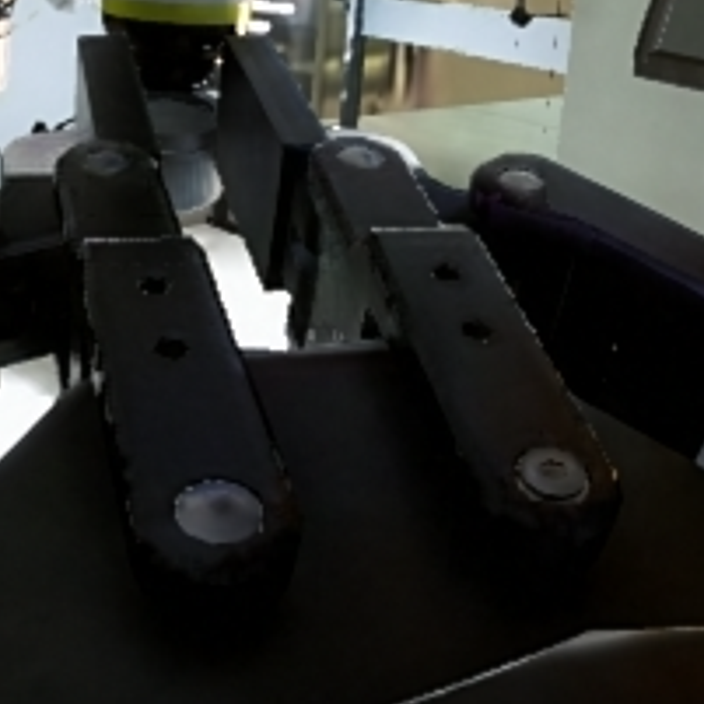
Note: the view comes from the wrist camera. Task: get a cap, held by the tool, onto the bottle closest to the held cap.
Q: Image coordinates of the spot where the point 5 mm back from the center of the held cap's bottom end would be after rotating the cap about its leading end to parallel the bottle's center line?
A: (161, 138)
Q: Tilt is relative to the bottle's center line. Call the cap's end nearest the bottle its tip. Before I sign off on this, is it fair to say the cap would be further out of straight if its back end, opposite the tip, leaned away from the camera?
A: Yes
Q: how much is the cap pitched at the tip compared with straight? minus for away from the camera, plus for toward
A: +11°
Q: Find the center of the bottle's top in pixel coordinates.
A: (171, 83)
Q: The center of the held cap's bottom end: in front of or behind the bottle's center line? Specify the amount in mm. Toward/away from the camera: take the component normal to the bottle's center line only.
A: Hard to tell from this view: somewhere between 4.0 mm in front and 10.0 mm behind. I'd look again from closer, or from another side.
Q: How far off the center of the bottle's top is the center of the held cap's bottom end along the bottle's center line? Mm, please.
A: 3.8 mm
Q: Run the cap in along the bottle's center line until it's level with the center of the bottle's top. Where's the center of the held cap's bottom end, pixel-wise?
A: (164, 83)
